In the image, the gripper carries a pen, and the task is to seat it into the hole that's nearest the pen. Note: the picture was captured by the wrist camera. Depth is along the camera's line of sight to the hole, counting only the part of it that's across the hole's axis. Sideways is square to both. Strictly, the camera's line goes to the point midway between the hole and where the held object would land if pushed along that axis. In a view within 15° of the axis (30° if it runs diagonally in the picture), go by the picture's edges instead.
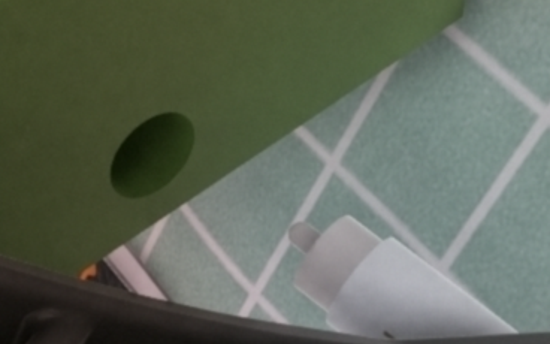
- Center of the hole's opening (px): [153, 155]
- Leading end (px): [290, 226]
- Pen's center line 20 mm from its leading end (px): [396, 308]
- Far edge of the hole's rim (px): [177, 174]
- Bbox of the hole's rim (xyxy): [109, 112, 194, 198]
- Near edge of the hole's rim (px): [127, 135]
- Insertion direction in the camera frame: [-0.75, -0.55, 0.37]
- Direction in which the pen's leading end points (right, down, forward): [-0.79, -0.58, 0.17]
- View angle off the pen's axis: 73.8 deg
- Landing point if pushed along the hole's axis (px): [157, 117]
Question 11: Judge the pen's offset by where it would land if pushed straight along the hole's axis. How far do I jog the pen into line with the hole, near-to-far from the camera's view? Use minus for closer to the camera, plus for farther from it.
+6 mm
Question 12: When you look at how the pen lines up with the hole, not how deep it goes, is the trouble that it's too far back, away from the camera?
No
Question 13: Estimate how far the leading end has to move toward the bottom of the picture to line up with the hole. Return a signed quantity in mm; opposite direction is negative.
5
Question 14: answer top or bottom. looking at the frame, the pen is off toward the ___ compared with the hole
top
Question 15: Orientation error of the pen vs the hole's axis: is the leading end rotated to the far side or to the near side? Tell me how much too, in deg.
Near side, 12.1 deg
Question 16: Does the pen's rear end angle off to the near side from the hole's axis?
No
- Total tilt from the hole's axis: 12.2 deg
